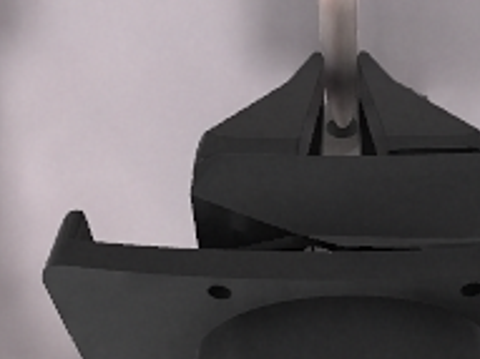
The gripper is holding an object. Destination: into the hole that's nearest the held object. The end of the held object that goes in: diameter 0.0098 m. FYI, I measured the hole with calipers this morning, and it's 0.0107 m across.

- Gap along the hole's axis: 3.5 mm
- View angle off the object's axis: 49 degrees
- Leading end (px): [342, 124]
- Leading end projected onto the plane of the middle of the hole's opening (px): [342, 132]
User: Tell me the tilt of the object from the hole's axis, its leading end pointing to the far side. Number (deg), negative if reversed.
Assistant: 2
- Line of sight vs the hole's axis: 50 degrees
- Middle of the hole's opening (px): [342, 127]
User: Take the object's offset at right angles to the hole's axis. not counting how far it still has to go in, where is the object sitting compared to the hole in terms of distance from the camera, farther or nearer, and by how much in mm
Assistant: nearer, 2.8 mm
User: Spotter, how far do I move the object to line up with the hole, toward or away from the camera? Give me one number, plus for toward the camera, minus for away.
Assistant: -2.8 mm
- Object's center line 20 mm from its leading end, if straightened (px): [340, 72]
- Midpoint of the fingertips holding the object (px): [340, 69]
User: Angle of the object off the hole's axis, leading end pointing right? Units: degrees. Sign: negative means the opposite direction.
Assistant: 0
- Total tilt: 2 degrees
